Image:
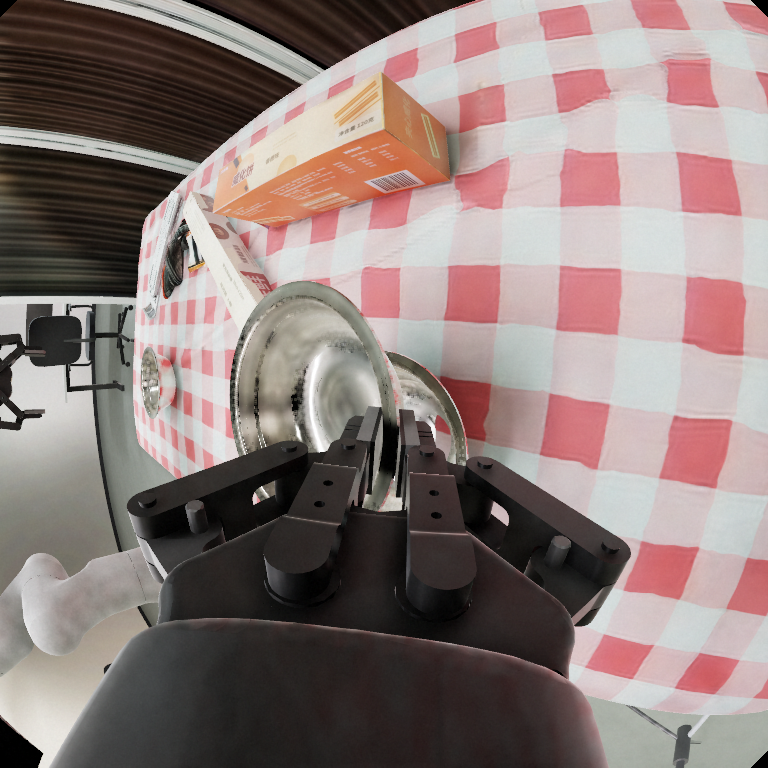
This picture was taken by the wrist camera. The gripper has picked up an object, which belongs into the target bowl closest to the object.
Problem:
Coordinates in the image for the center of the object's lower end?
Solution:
(350, 407)

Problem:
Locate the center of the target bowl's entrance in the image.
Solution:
(378, 448)

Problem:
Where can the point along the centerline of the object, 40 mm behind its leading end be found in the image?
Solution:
(296, 415)

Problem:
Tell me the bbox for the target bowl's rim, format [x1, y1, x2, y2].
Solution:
[319, 359, 456, 530]

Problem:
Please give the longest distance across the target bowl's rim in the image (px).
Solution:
174 px

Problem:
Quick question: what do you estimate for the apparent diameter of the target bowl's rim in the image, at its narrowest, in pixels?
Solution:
133 px

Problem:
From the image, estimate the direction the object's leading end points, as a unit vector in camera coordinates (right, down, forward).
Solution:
[0.63, -0.05, 0.78]

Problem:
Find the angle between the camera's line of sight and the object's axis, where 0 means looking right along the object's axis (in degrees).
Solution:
45°

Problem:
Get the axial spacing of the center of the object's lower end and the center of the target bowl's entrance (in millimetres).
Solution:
34.2 mm

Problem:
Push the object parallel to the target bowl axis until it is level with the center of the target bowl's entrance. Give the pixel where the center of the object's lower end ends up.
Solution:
(386, 401)

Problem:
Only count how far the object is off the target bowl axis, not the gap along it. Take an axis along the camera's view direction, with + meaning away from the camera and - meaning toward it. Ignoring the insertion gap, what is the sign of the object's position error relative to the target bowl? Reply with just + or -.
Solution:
-

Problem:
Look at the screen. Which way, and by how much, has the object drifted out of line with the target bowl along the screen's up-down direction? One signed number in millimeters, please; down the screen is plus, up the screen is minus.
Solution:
-29.2 mm

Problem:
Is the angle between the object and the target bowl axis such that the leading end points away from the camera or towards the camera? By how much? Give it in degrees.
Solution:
Towards, 1°

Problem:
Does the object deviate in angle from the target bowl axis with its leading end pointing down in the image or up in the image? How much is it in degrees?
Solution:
Down, 1°
